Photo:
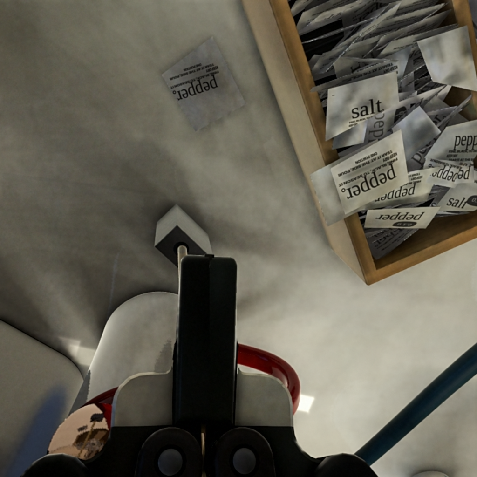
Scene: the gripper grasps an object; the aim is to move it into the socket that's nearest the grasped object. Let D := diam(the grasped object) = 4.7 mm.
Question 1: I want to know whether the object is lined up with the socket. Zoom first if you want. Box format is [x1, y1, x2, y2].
[130, 210, 230, 310]
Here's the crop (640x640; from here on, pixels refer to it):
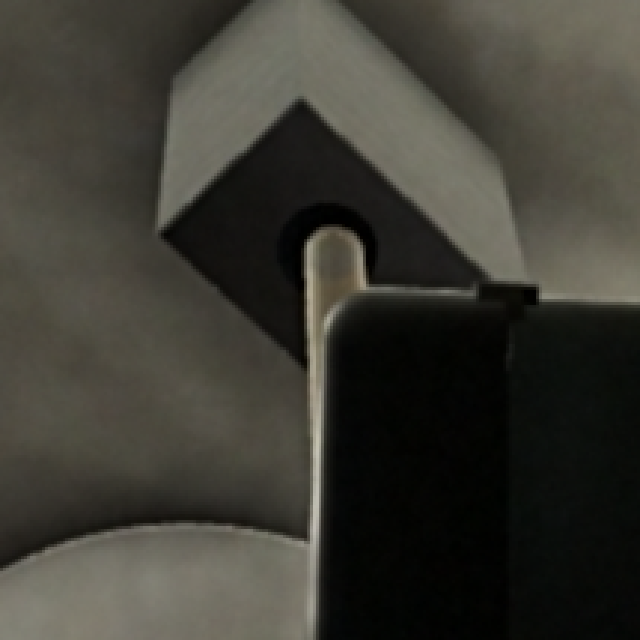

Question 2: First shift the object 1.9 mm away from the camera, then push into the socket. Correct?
Yes. It's already straight, so go ahead.

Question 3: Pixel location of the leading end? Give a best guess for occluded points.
(333, 250)

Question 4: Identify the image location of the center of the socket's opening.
(326, 251)

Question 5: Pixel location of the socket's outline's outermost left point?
(275, 254)

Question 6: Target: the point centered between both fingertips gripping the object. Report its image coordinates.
(506, 395)

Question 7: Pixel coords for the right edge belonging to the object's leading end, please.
(362, 248)

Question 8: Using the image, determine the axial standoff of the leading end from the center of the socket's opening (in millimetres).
5.1

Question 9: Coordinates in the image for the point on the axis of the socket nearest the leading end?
(328, 271)

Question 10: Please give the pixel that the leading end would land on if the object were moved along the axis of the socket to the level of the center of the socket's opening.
(332, 229)
